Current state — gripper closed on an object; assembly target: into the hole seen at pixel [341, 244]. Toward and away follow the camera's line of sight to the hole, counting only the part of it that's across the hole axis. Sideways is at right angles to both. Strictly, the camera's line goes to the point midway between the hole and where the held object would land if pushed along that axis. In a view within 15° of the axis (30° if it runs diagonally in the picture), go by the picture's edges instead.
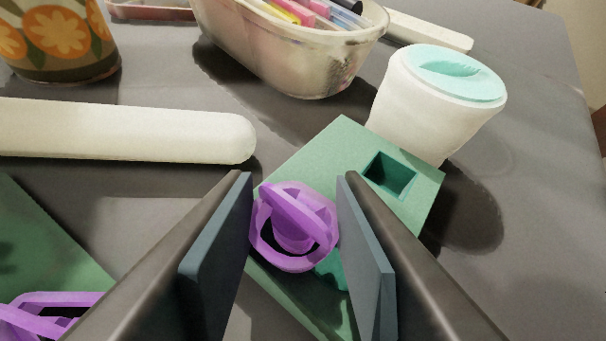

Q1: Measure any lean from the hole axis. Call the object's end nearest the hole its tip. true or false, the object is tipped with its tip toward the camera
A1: false
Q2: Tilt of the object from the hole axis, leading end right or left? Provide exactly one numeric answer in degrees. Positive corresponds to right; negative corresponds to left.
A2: 6
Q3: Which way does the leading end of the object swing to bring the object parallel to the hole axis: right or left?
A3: left
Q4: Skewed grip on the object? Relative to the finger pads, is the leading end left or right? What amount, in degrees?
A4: 0°
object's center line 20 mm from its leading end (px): (293, 205)
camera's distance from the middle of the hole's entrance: 8.9 cm
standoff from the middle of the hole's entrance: 1.9 mm
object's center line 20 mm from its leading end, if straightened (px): (302, 205)
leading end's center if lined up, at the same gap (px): (343, 242)
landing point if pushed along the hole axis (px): (293, 236)
